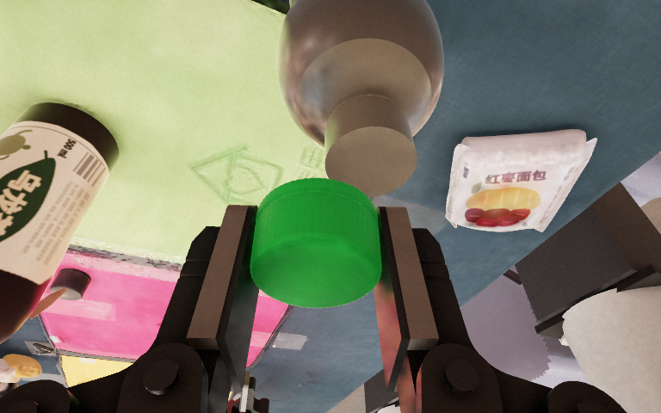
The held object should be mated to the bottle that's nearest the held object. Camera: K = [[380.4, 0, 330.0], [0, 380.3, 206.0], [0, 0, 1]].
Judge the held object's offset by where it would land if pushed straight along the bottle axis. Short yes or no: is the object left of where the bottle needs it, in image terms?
Yes
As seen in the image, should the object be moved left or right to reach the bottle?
Right
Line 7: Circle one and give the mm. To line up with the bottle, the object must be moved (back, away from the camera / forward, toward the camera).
Forward, toward the camera, 3 mm
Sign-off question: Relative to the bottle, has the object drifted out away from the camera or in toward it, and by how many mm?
Out away from the camera, 3 mm
